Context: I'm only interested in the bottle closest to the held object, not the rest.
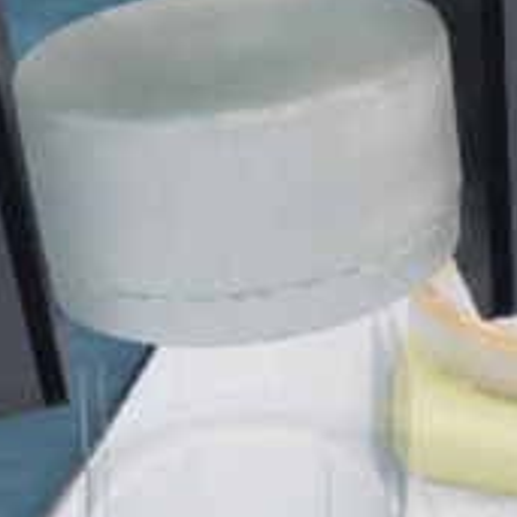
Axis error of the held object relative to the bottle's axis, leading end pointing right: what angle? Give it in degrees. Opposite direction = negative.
6
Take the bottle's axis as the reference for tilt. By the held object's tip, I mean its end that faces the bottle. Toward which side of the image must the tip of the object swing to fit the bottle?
Left
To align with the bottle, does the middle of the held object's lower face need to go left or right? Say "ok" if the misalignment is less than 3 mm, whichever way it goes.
ok
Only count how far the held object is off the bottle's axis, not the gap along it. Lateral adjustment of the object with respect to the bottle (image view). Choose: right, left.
Left
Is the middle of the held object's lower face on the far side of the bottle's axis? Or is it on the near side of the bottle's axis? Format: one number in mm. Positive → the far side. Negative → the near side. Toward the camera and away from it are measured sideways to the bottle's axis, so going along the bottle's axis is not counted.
2.5
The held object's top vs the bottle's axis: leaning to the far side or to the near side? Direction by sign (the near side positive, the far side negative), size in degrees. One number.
-7
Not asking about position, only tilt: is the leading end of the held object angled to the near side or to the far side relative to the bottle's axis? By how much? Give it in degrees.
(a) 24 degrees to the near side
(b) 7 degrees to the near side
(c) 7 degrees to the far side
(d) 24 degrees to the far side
b
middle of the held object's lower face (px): (257, 248)
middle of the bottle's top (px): (243, 350)
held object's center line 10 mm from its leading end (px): (240, 124)
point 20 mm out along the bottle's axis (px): (239, 114)
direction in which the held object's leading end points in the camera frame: [0.09, 0.94, 0.33]
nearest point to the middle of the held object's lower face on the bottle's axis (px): (242, 266)
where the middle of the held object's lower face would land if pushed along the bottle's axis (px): (258, 331)
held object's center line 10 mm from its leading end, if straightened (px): (256, 130)
